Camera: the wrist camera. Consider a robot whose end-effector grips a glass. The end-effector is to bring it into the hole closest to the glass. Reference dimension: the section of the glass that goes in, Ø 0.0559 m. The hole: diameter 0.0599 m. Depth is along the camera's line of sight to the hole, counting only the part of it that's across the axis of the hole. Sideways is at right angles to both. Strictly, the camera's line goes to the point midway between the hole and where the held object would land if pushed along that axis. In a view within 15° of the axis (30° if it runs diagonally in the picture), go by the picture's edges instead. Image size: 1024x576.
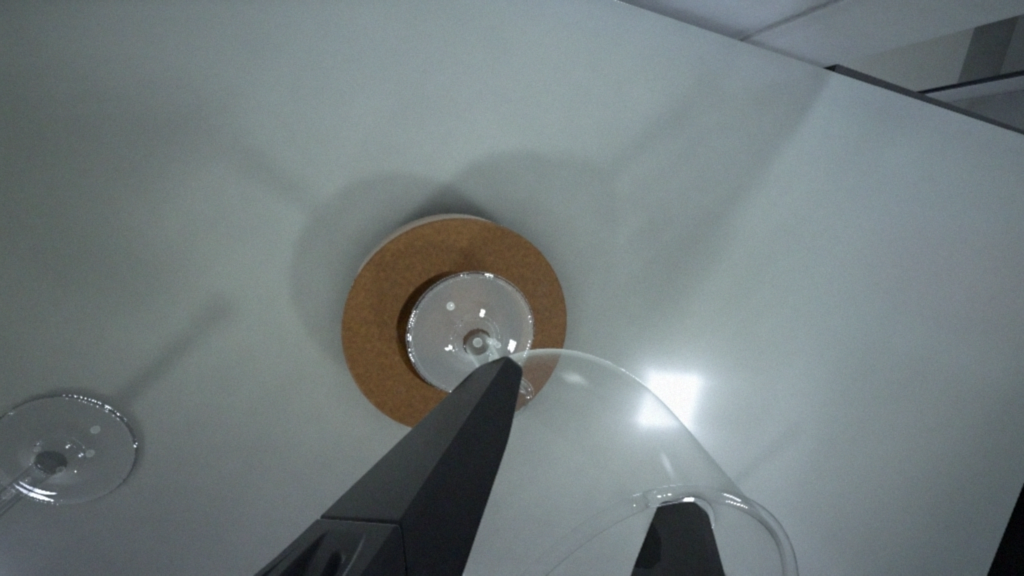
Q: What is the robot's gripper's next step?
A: Shift the glass 4 mm left and 3 mm to the far side. Then guide it straight in.
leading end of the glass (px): [472, 333]
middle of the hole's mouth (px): [461, 331]
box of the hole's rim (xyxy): [395, 269, 522, 390]
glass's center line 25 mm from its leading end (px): [483, 354]
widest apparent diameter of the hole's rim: 129 px
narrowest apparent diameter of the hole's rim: 119 px
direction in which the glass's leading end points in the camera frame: [-0.26, -0.22, 0.94]
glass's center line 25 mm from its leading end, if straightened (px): [483, 354]
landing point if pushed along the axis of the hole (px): [466, 322]
